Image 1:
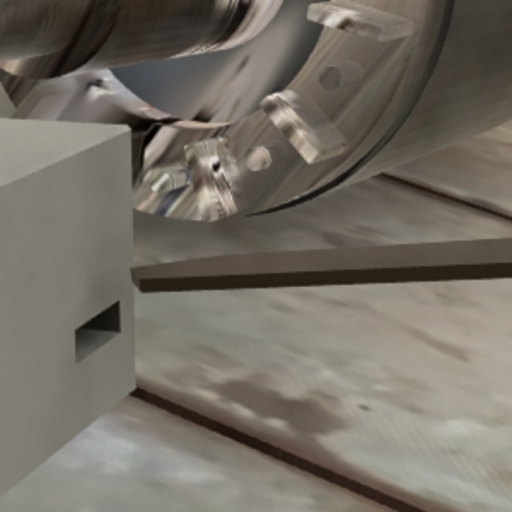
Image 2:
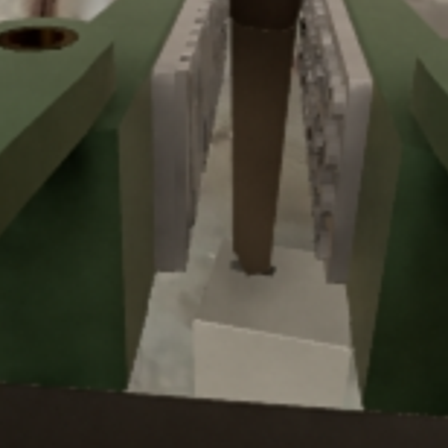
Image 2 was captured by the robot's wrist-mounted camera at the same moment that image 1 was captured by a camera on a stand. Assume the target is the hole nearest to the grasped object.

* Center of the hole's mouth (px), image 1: [98, 331]
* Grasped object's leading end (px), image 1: [127, 276]
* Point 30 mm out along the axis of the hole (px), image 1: [350, 359]
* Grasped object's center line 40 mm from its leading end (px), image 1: [479, 258]
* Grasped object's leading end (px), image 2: [250, 275]
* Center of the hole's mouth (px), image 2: [252, 268]
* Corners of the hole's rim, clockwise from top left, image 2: [231, 259], [276, 266], [273, 276], [227, 269]
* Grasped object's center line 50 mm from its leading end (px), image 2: [257, 128]
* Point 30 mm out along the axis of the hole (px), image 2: [255, 178]
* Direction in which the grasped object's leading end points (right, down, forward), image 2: [-0.01, 0.78, 0.63]
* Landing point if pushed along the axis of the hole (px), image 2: [249, 286]
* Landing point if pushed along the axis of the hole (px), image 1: [93, 273]

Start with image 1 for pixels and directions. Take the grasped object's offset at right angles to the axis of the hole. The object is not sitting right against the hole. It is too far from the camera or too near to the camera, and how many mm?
Too near to the camera, by 3.0 mm.

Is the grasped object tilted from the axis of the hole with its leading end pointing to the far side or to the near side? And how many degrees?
Far side, 4.7°

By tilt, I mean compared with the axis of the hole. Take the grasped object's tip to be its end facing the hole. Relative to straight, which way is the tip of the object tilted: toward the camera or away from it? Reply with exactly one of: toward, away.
away

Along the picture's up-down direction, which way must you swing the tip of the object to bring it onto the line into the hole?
Upward

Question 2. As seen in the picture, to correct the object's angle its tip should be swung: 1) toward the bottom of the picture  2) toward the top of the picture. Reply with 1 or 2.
2

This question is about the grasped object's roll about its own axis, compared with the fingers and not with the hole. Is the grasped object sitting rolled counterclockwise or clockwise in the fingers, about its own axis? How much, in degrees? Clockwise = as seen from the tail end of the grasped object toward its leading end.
Clockwise, 9.4°

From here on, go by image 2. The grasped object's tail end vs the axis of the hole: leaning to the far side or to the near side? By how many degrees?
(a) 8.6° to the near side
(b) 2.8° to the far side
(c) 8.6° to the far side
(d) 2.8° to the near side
a

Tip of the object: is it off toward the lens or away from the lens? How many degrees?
Away from the lens, 8.6°
